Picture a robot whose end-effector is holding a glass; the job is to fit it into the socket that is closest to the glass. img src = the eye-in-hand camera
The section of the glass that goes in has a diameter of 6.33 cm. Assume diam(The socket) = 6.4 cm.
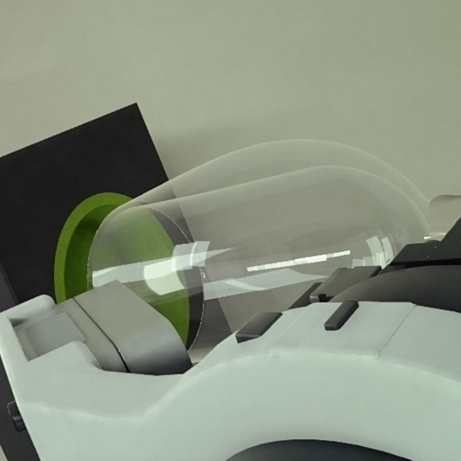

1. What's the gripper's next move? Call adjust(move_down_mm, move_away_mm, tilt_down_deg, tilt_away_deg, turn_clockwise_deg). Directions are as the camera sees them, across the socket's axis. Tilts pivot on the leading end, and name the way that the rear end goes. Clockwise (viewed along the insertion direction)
adjust(0.1, 8.1, -2, 5, 0)

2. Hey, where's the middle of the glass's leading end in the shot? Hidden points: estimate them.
(150, 286)

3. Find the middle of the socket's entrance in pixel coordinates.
(128, 291)

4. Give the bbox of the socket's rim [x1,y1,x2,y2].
[64, 204, 182, 382]

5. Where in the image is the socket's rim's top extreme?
(109, 204)

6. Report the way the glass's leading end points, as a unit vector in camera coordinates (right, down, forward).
[-0.70, 0.20, 0.68]

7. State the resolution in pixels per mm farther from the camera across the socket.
1.8

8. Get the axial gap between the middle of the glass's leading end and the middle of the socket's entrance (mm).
16.4

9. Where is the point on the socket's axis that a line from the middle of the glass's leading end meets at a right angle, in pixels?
(164, 283)

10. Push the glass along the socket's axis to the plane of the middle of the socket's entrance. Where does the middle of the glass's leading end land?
(114, 294)
